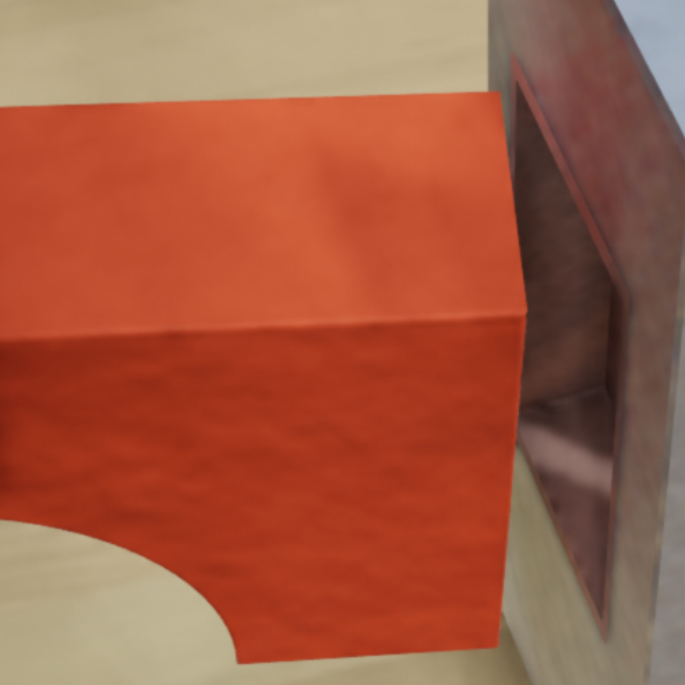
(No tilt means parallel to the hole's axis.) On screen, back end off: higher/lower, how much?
Higher, 13°

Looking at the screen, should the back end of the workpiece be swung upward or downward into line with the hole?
downward

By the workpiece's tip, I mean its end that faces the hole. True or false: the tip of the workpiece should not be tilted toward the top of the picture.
False

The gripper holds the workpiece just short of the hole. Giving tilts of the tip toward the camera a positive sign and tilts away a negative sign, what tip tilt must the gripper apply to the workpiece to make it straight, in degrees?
-6°

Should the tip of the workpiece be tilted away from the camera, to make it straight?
Yes

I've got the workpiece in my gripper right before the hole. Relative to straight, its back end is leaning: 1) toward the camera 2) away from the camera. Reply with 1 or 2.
2
